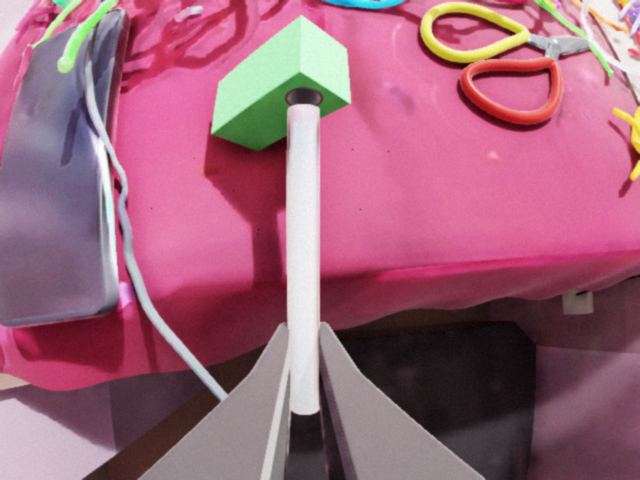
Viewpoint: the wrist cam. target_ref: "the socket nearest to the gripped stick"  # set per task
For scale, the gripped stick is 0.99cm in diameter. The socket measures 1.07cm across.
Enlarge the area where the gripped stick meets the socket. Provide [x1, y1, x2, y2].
[200, 20, 410, 230]
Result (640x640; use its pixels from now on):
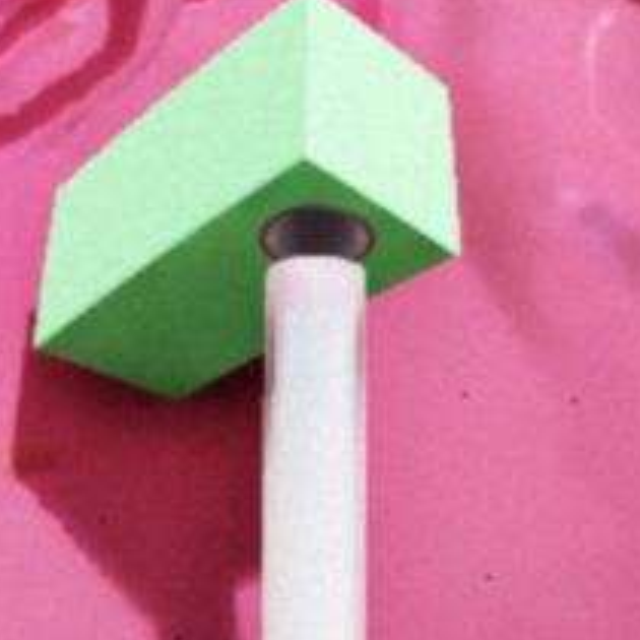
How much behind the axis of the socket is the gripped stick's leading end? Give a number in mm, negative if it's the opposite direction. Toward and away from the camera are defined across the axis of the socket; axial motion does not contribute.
-1.7
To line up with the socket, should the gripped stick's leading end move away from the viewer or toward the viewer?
away
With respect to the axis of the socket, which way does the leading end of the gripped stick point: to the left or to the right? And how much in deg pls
0°
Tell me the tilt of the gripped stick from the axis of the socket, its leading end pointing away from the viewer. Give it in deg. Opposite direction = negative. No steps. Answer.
-14
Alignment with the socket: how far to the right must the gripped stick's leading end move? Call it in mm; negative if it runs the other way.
0.1
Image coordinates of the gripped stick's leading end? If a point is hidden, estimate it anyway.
x=315, y=272
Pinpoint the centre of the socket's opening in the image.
x=316, y=239
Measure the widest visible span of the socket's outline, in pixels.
100
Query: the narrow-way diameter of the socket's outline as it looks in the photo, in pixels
57
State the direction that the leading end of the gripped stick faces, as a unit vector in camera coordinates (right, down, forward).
[0.00, -1.00, -0.04]
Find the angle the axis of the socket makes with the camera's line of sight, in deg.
54
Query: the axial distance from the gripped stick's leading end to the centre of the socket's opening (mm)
5.6
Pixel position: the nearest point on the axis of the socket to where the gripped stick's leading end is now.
x=316, y=282
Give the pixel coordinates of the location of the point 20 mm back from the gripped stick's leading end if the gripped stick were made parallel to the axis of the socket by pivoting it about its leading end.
x=314, y=447
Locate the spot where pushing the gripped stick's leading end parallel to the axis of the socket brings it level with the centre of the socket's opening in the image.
x=316, y=230
